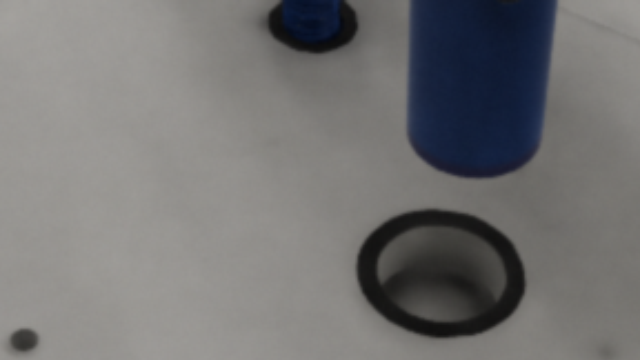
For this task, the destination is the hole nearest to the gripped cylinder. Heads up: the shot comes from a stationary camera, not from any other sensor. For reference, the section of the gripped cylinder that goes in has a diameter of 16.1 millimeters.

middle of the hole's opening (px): (442, 271)
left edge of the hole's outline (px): (377, 262)
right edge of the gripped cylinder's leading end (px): (542, 139)
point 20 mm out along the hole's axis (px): (457, 161)
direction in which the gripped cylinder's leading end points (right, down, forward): [-0.05, 0.60, 0.80]
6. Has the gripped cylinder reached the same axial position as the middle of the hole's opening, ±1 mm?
no
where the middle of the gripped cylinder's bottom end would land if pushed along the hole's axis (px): (453, 270)
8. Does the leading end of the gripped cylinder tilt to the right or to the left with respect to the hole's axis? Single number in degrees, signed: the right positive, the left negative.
4
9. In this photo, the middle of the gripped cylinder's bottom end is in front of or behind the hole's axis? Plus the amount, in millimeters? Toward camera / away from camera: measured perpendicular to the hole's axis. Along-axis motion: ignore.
0.5 mm behind
